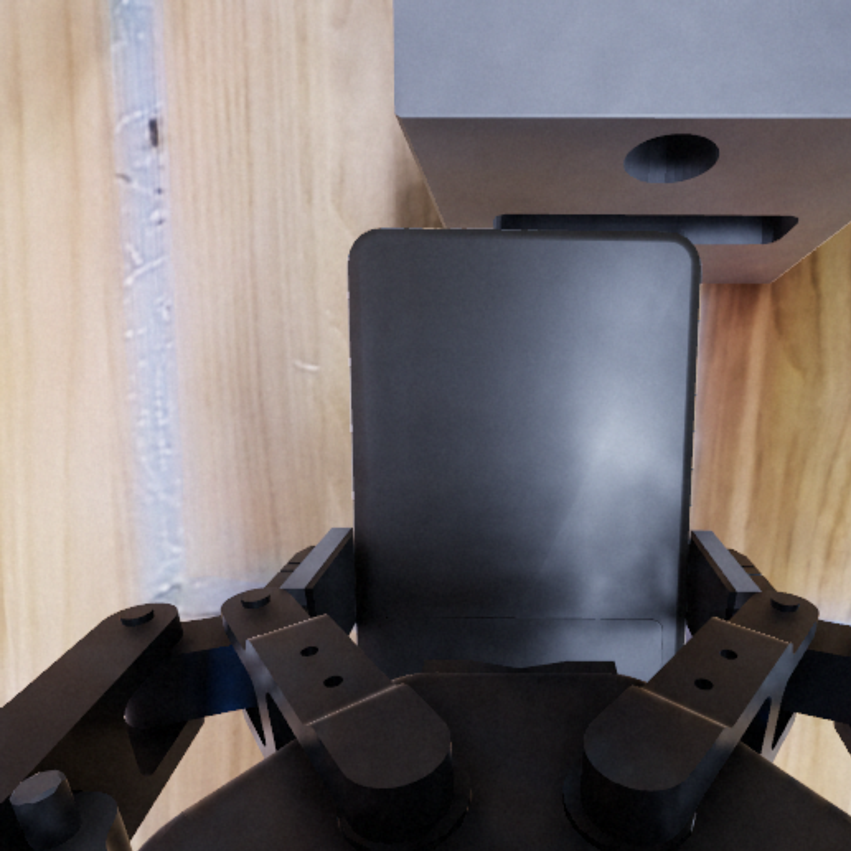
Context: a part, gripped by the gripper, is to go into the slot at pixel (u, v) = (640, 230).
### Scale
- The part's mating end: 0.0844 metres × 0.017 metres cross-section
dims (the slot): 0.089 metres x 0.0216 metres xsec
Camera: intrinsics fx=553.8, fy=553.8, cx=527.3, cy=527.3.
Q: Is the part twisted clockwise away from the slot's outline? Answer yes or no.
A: Yes
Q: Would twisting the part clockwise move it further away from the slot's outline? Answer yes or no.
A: Yes
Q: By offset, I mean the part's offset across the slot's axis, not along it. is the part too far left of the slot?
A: yes
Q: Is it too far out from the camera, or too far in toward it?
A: Too far in toward the camera, 38 mm.
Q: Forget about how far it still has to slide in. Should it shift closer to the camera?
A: No
